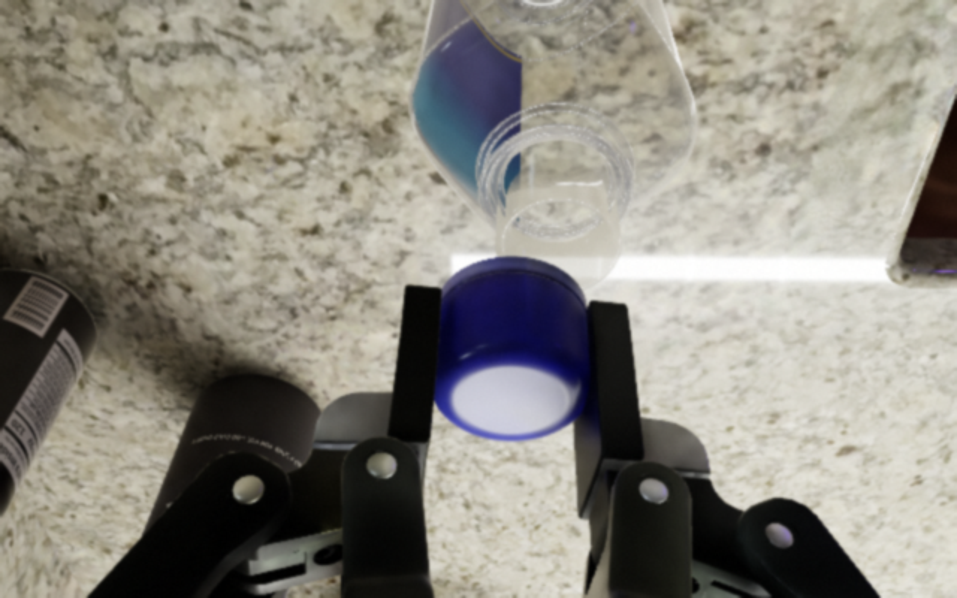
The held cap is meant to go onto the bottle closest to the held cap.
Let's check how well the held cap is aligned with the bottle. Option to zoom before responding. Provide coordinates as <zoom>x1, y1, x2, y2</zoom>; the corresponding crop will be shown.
<zoom>270, 40, 650, 420</zoom>
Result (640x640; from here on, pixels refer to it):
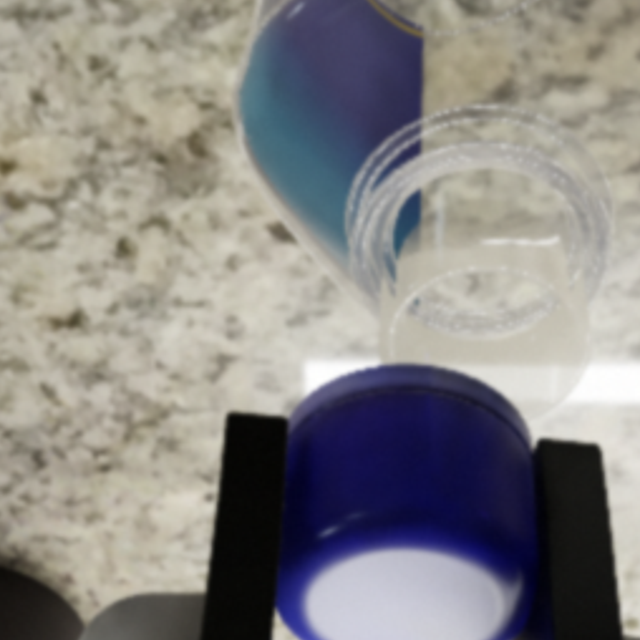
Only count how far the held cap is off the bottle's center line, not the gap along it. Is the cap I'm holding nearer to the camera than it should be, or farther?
It's farther than it should be.
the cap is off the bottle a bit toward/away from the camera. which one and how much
away, 11.3 mm
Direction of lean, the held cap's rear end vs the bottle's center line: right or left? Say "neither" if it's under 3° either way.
neither
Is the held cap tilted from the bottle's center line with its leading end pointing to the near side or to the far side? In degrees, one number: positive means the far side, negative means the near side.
-5
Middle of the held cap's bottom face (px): (405, 455)
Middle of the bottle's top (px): (484, 348)
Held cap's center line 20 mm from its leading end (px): (404, 585)
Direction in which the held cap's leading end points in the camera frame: [0.03, -0.71, 0.70]
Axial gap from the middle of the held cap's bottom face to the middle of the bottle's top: 6.4 mm
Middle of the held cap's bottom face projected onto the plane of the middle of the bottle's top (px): (406, 421)
